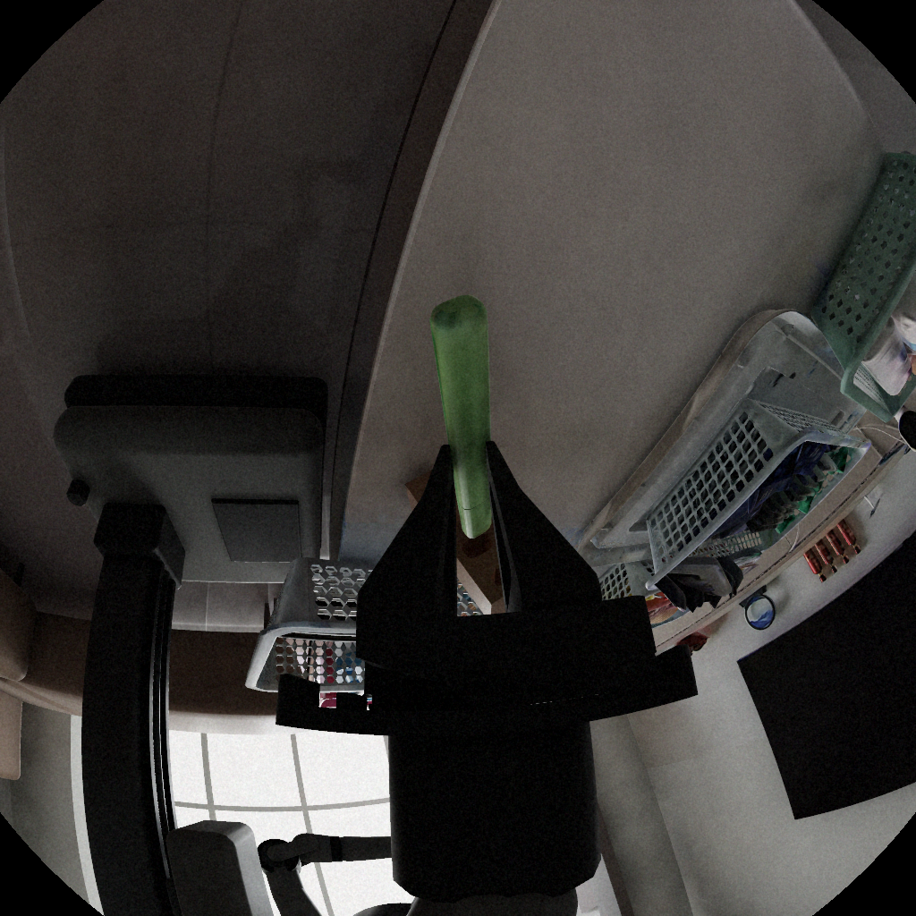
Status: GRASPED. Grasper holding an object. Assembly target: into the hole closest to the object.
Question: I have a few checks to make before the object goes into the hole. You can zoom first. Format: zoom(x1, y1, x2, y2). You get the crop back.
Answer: zoom(430, 470, 560, 600)
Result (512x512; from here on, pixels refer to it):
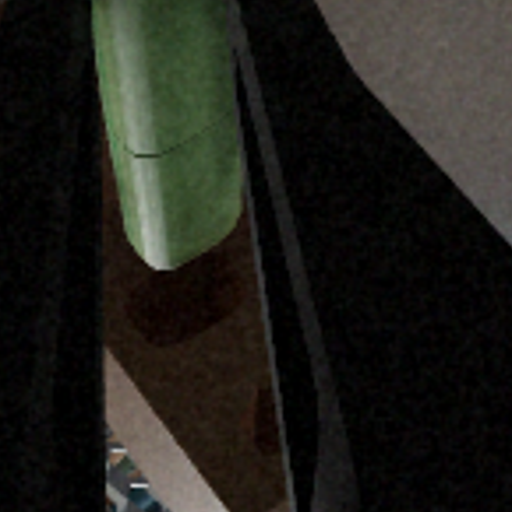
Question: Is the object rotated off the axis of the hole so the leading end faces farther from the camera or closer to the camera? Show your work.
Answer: If it were straight, the object would be seen about 31° from end-on
It's seen about 25° from end-on
Its back end leans 31 - 25 = 6° closer to the camera, so its leading end points farther from the camera
=> farther
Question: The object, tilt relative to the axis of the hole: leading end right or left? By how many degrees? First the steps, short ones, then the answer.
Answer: Leading end at x=184, y=233
50 mm back along its center line: x=169, y=49
If it were straight, that would be at x=175, y=13
The difference has a component of 7.6 px left
At about 8.74 px/mm, that's 7.6 / 8.74 = 0.9 mm
Its back end leans asin(0.9 / 50) = 1° that way, so its leading end points right
=> right, 1°
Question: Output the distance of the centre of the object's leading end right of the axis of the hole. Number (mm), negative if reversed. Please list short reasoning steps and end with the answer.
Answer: Leading end at x=184, y=233, hole at x=185, y=298
Gap along the axis ≈ 19.7 mm
Pushed straight in, it lands at x=186, y=298
Its miss has a component of 1.1 px right
Scale that way ≈ 6.61 px/mm
Offset = 1.1 / 6.61 = 0.2 mm
=> +0.2
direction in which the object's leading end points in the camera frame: [0.07, 0.57, 0.82]
